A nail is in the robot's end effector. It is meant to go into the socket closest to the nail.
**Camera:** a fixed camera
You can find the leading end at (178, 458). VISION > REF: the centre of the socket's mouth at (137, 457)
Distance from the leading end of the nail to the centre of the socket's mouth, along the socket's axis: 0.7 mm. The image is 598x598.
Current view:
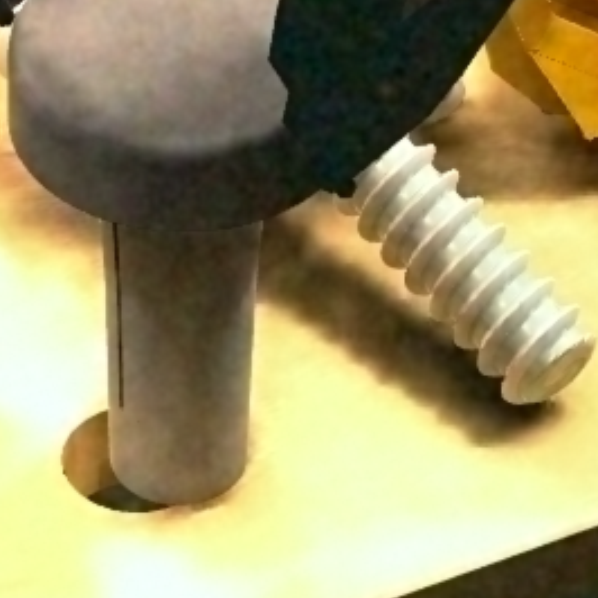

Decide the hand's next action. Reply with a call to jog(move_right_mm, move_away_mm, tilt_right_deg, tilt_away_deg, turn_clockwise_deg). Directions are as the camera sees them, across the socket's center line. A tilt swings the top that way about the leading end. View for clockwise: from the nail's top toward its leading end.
jog(-4.2, 0.8, -1, -1, 0)
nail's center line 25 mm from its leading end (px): (180, 276)
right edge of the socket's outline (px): (212, 457)
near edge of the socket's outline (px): (137, 512)
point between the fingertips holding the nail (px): (175, 90)
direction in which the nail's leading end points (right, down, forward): [-0.01, 0.70, 0.72]
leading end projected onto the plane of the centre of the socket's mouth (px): (178, 462)
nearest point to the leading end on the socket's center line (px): (137, 452)
